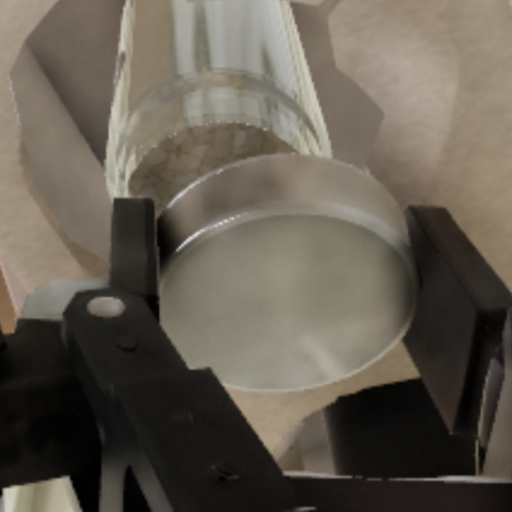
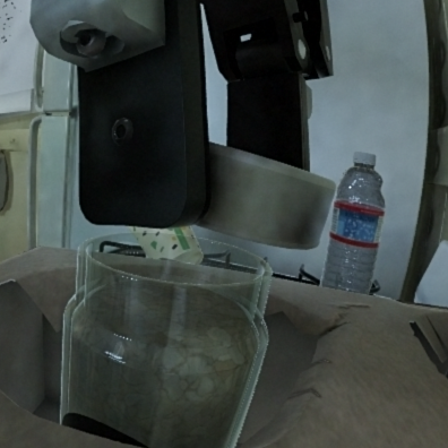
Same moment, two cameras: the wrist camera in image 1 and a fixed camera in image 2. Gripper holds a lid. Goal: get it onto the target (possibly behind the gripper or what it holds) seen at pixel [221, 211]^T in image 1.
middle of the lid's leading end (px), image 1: x=275, y=254
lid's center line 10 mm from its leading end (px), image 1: x=282, y=296
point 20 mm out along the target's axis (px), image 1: x=226, y=276
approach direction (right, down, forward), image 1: [0.03, -0.53, 0.85]
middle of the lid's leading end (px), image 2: x=216, y=208
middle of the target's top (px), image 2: x=175, y=253
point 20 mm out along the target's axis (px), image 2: x=185, y=151
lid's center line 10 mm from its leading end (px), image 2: x=229, y=161
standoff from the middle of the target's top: 9.0 mm
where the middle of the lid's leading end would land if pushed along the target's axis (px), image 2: x=211, y=250
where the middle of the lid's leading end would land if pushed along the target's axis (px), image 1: x=271, y=225

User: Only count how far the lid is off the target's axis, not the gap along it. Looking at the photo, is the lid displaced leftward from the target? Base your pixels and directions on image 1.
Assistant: No

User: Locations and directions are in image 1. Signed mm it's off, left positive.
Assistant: -8.5 mm

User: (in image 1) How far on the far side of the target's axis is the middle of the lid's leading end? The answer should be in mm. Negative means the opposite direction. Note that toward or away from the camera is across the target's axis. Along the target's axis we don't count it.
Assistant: 4.4

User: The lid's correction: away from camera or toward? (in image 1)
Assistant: Toward the camera.

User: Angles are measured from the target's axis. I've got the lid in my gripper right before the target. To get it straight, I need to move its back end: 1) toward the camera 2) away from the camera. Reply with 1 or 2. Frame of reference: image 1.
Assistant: 1

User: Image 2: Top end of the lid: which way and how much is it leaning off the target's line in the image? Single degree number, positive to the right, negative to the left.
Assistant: 9°

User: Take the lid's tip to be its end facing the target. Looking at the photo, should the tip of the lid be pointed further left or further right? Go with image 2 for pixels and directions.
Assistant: It should be pointed further right.

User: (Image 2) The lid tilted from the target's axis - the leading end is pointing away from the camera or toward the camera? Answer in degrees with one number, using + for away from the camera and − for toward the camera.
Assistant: 3

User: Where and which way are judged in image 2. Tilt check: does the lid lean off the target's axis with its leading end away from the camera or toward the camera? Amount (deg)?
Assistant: away, 3 degrees
